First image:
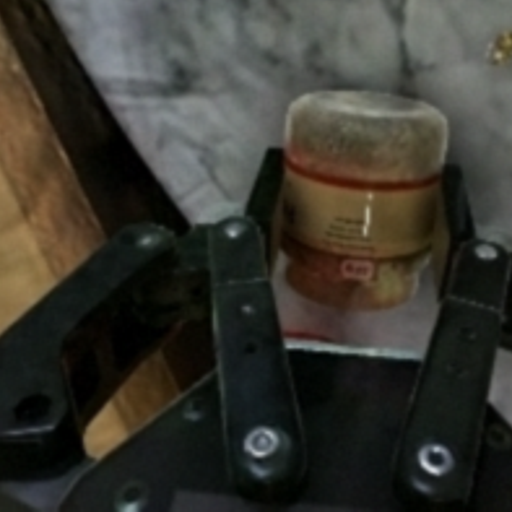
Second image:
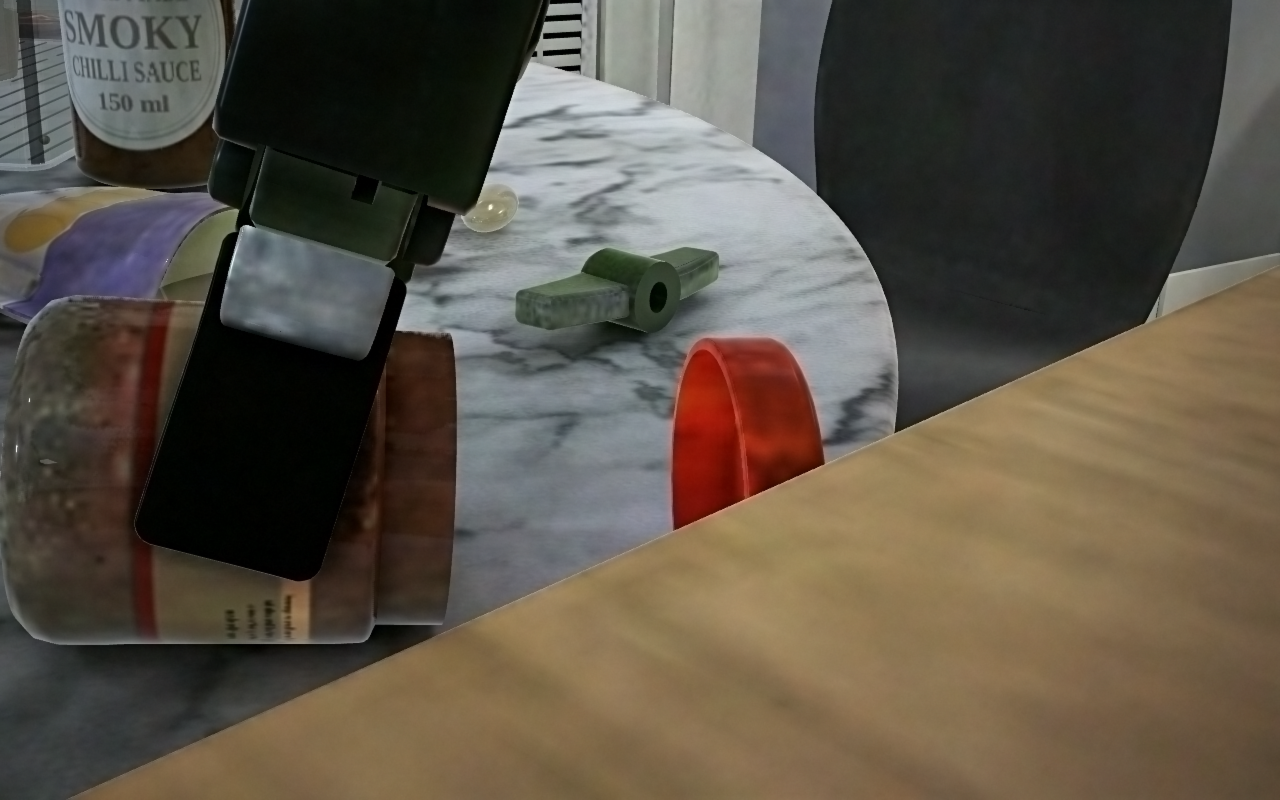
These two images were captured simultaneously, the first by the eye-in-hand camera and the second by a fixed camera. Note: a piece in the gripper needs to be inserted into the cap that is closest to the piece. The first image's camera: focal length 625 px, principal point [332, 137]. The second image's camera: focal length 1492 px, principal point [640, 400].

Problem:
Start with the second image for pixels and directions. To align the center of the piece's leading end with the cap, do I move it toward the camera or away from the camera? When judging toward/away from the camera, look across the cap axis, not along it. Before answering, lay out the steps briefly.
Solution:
The second image: leading end at [444, 478], cap at [705, 502]
The first image: leading end at [350, 276], cap at [295, 365]
Let g be the gap along the axis, d the offset away from the second image's camera, and s the offset downward in the second image
s ≈ -4.4 mm
In the second image it looks 35.2 mm out along the axis: 0.97 g + 0.23 d = 35.2
In the first image it looks 13.9 mm across the axis (right is positive): 1.0 d - 0.06 s = 13.9
Solving: g = 33.1 mm, d = 13.6 mm
=> toward
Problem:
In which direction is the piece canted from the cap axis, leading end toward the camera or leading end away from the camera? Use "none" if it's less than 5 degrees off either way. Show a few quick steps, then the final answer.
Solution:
If it were straight, the piece would be seen about 87° from end-on
It's seen about 86° from end-on
Its rear end leans 87 - 86 = 1° toward the camera, so its leading end points away from the camera
=> none
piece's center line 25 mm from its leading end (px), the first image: [359, 198]
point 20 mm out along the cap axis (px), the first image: [301, 306]
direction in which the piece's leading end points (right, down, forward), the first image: [-0.09, 0.96, 0.25]
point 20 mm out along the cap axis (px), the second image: [553, 508]
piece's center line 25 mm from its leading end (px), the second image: [253, 474]
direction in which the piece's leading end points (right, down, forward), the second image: [0.98, 0.03, 0.20]
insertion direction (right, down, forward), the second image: [0.98, -0.02, 0.19]
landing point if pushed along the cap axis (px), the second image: [681, 470]
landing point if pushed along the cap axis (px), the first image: [339, 375]
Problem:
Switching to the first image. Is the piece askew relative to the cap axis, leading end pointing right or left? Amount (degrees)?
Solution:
1 degree right
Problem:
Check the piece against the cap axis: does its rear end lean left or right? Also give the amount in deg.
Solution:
1 degree left
